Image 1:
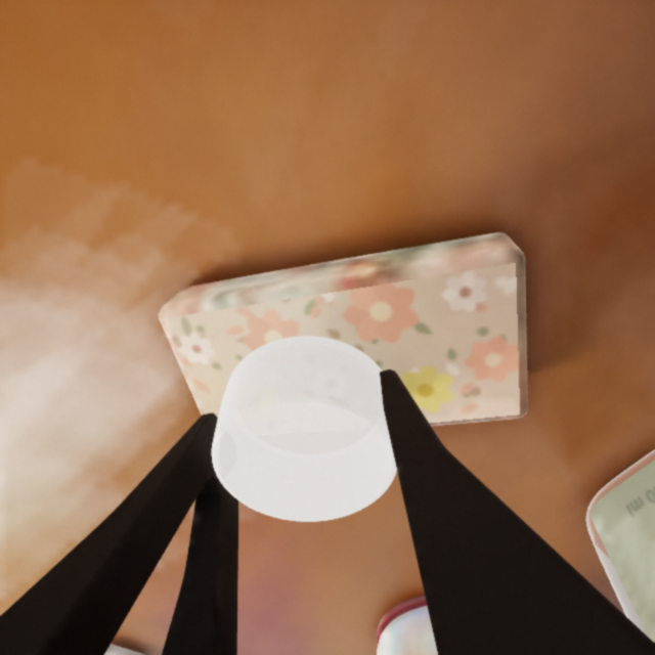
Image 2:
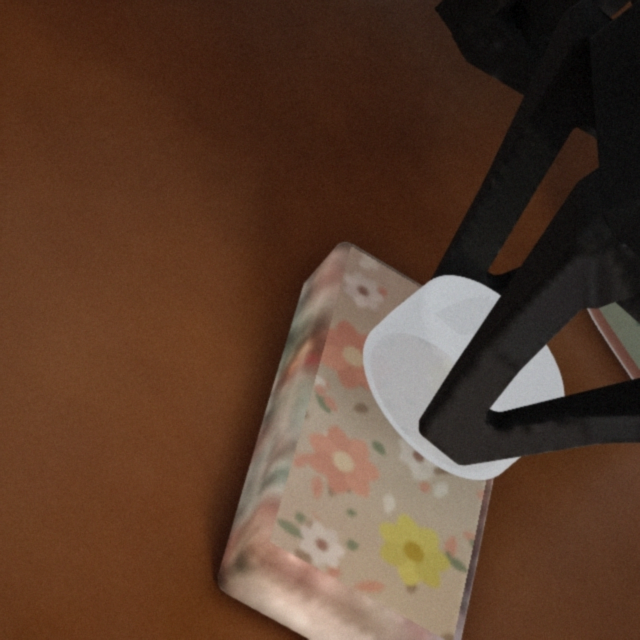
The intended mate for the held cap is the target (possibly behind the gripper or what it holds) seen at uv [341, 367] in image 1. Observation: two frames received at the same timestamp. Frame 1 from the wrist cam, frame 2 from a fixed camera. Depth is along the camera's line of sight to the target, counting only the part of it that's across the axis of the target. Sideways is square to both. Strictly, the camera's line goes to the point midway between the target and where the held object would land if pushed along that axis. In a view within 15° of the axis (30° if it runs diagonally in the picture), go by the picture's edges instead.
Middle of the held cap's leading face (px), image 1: (309, 404)
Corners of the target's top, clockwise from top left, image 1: (157, 315), (521, 253), (527, 419), (215, 446)
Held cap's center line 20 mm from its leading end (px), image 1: (305, 464)
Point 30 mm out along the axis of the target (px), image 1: (327, 434)
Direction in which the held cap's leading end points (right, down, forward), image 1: [0.01, -0.53, 0.85]
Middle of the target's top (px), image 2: (401, 431)
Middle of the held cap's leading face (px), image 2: (436, 401)
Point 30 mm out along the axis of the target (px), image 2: (472, 359)
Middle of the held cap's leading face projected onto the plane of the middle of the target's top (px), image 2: (391, 446)
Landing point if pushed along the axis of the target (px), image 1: (320, 364)
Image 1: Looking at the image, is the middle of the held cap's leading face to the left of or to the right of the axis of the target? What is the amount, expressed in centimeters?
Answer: Left, 0.64 cm
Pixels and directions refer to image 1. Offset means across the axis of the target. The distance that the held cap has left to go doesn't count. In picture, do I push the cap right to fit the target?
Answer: Yes
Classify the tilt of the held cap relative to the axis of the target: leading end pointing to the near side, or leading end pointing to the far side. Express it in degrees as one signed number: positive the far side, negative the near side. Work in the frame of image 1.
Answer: -3
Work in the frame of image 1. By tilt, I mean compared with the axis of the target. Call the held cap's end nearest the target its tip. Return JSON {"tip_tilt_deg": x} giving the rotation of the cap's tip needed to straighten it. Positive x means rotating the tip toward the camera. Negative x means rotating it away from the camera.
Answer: {"tip_tilt_deg": -3}
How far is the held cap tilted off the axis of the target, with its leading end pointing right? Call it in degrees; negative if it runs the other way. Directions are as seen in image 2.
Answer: -3
